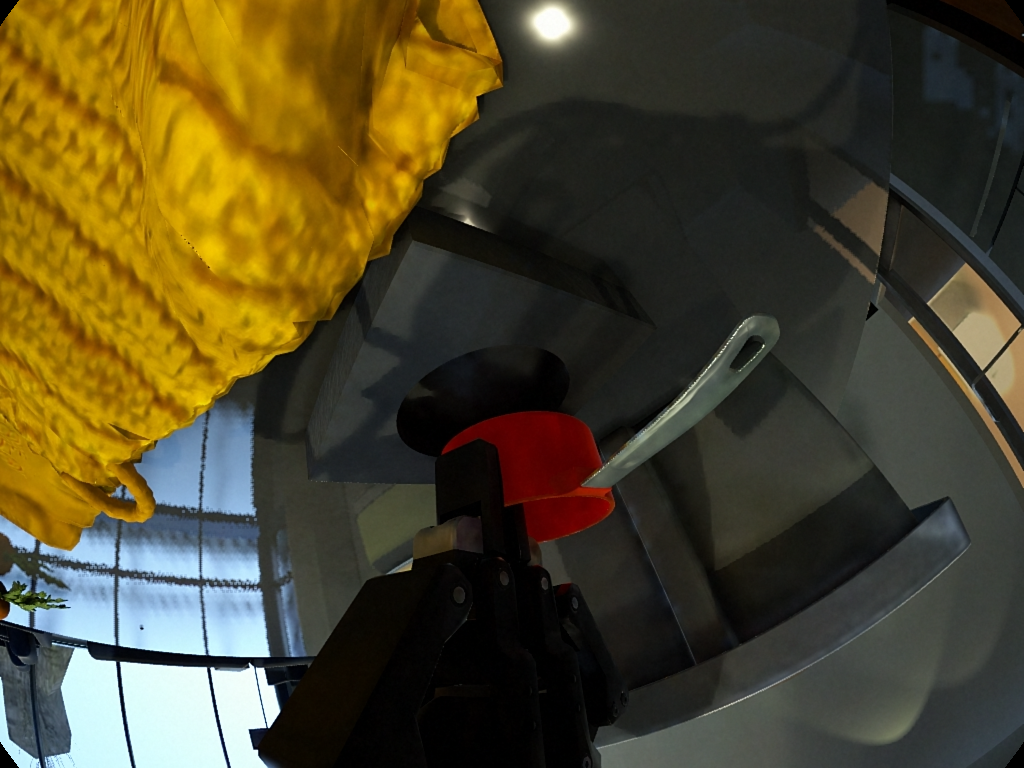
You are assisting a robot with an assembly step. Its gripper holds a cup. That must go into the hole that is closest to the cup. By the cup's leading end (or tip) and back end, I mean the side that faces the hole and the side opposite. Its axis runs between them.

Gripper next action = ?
Tilt the cup's back end 10.0° right, pivoting on its leading end. Shift the cup 5.2 mm left and 22.6 mm towards the camera. Then push it straight in.
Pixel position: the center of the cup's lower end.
[515, 447]
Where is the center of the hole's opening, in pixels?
[485, 409]
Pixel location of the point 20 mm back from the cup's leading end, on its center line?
[524, 494]
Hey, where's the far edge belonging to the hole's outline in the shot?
[502, 448]
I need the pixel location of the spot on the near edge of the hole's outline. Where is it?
[463, 353]
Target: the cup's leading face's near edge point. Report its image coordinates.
[502, 411]
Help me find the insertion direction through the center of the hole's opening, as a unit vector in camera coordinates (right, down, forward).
[-0.32, -0.75, 0.58]
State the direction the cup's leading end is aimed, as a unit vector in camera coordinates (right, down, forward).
[-0.16, -0.81, 0.56]
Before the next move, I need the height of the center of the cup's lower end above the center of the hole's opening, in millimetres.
7.1
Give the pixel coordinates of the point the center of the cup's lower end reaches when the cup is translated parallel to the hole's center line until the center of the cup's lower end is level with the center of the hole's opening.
[510, 433]
